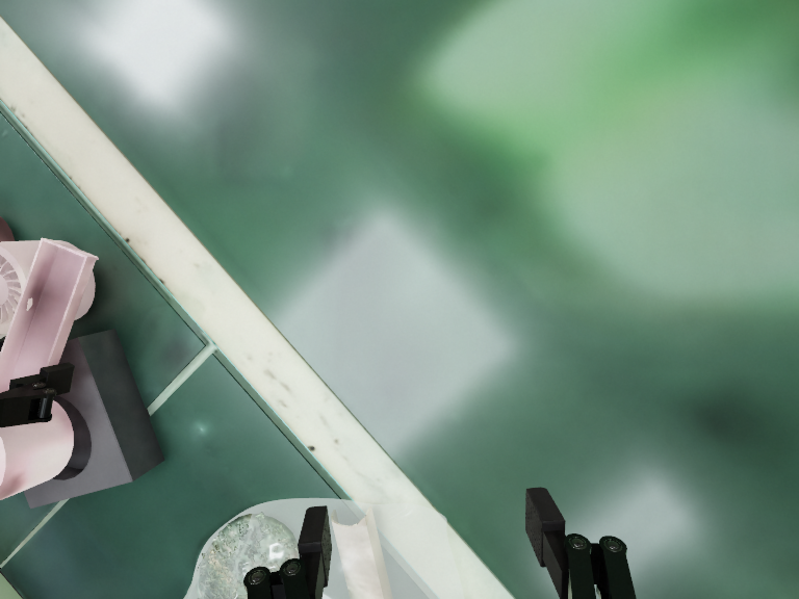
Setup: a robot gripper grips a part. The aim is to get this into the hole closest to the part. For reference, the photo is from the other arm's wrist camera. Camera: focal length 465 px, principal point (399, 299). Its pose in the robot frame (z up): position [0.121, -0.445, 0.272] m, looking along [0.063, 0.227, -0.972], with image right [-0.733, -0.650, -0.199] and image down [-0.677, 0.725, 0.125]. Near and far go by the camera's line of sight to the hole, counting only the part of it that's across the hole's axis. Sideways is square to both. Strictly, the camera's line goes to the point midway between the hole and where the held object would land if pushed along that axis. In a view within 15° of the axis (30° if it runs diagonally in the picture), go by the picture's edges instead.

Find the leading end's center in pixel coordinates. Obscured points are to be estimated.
(34, 438)

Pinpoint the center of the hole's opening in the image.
(53, 437)

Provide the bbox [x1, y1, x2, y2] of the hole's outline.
[15, 393, 91, 480]

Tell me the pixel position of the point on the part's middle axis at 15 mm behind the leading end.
(13, 444)

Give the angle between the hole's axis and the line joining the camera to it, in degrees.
52

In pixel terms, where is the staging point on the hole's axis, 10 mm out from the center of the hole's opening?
(39, 443)

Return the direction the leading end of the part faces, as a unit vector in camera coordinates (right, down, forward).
[0.13, 0.03, 0.99]

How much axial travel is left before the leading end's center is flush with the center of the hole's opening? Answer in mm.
8.4 mm

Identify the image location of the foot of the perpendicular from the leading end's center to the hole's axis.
(41, 442)

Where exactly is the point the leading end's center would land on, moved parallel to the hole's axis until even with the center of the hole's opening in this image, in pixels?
(46, 433)

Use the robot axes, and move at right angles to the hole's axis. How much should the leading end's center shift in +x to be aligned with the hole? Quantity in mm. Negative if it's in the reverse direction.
-5.8

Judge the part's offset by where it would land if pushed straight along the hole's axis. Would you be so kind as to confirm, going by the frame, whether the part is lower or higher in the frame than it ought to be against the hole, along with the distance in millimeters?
Higher, 4.5 mm

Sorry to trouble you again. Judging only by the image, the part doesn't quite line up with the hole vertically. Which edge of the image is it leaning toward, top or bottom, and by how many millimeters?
Top, 4.5 mm

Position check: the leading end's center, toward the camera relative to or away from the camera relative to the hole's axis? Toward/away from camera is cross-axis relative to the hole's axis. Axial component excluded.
Away

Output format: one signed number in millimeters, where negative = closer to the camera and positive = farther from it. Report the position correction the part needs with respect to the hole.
-4.1

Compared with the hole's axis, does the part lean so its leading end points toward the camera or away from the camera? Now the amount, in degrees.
7° away

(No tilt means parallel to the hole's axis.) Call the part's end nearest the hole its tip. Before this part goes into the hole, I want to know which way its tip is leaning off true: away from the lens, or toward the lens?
Away from the lens

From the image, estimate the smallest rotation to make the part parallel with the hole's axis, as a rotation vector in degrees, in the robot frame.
[-9, -3, 0]

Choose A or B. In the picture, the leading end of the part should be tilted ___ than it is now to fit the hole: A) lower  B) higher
B

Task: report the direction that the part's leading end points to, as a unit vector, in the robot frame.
[-0.05, 0.16, -0.99]

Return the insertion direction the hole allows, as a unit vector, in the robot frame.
[0.00, 0.00, -1.00]

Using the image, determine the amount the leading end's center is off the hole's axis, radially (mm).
6.1
